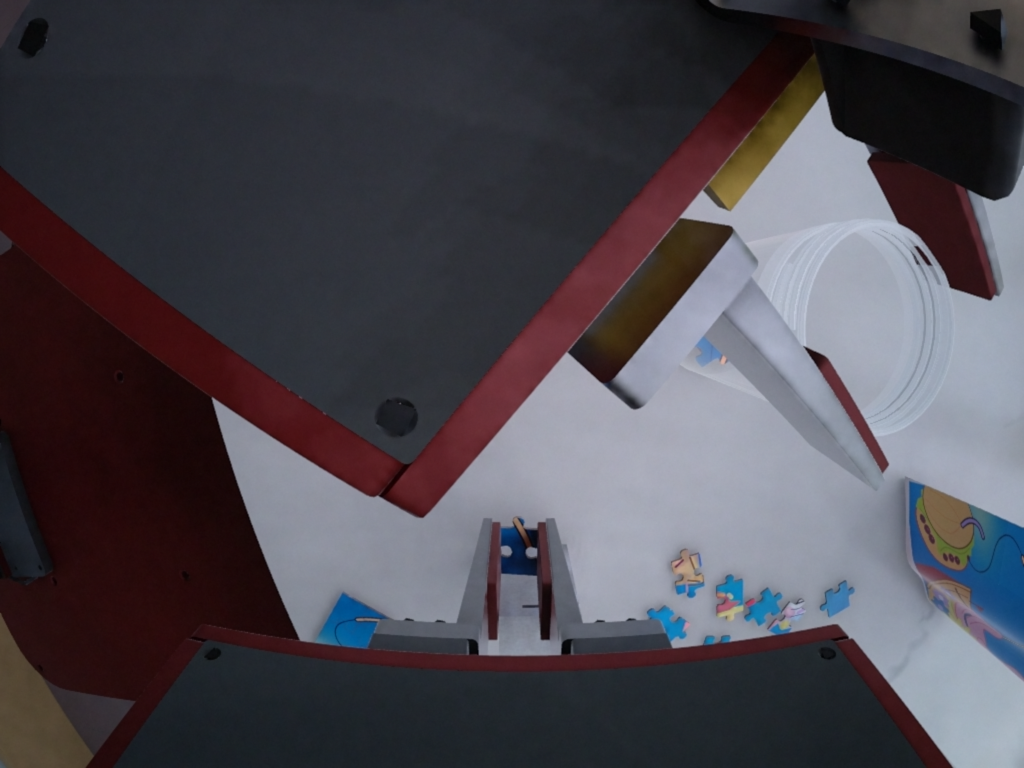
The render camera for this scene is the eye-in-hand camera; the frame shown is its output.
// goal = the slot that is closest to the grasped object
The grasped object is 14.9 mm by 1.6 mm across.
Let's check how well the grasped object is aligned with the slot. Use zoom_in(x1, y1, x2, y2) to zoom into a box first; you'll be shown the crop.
zoom_in(420, 480, 570, 630)
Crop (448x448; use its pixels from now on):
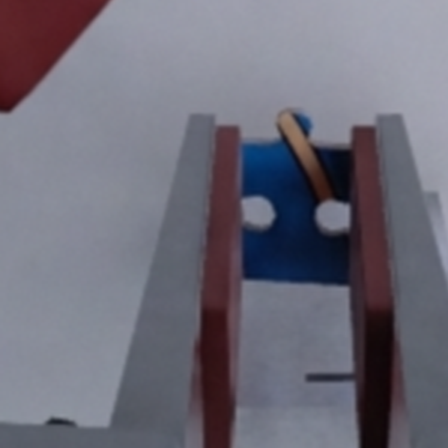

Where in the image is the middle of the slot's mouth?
(367, 376)

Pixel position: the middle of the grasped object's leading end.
(295, 280)

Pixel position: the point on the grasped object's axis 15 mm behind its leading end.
(295, 180)

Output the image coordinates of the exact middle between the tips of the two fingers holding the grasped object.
(295, 203)

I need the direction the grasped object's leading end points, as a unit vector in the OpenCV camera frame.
[0.01, 0.98, 0.20]

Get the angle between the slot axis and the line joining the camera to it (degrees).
57

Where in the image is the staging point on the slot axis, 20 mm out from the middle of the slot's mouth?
(368, 240)

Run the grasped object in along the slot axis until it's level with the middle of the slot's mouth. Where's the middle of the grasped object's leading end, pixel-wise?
(296, 344)

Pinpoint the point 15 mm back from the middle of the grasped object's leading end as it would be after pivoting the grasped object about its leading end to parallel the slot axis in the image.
(293, 177)

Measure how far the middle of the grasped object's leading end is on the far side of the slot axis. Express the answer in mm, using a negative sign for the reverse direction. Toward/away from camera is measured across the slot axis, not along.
8.0

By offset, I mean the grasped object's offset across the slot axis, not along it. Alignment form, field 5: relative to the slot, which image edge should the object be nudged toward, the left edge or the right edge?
Right edge

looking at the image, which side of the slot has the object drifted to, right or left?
left

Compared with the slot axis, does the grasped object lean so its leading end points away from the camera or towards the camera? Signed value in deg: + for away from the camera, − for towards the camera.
3

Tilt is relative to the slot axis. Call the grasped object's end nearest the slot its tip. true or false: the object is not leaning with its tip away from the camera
false

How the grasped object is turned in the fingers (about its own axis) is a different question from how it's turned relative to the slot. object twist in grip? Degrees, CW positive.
+7°

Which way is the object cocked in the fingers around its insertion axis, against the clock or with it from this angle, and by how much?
With the clock, 7°

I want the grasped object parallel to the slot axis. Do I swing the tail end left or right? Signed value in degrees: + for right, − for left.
-1

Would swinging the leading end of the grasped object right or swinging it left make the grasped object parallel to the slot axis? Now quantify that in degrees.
1° right
